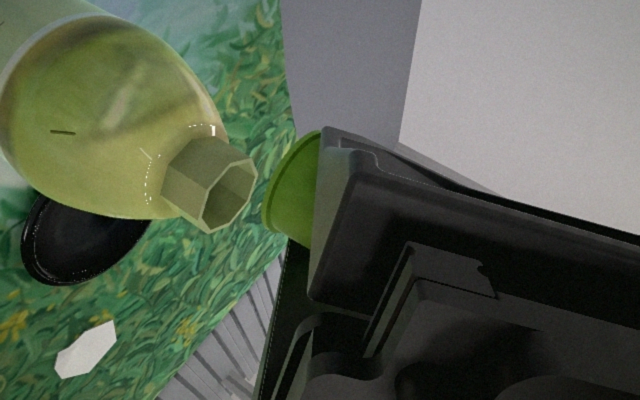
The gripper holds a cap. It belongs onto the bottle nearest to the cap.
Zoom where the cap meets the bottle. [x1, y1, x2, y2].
[160, 0, 470, 310]
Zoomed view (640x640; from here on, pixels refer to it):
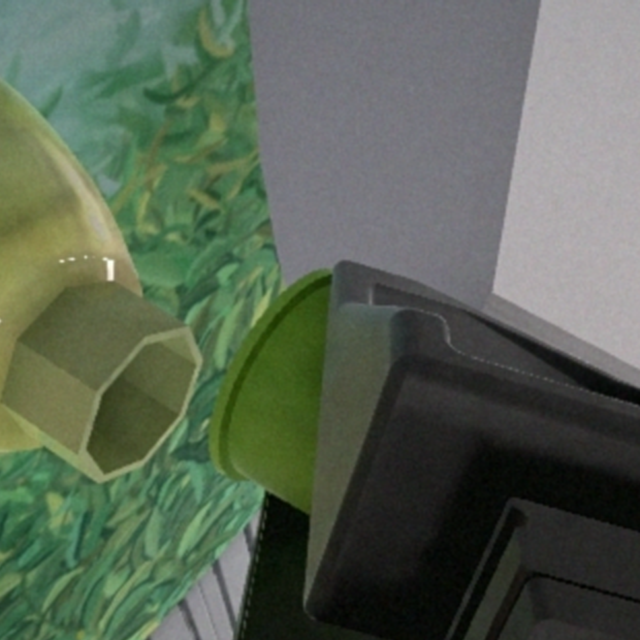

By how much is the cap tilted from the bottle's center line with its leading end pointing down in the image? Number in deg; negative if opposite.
1.2

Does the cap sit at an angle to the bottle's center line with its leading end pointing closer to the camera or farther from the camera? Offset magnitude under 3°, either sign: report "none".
none

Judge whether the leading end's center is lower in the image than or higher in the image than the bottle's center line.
higher

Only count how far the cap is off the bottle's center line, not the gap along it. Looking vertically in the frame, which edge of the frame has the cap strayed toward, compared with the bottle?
The top edge
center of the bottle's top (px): (143, 405)
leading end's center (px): (283, 374)
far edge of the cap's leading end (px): (317, 401)
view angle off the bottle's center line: 62.0°
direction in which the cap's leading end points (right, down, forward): [-0.81, -0.47, 0.34]
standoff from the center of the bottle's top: 17 mm
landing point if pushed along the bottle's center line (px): (189, 318)
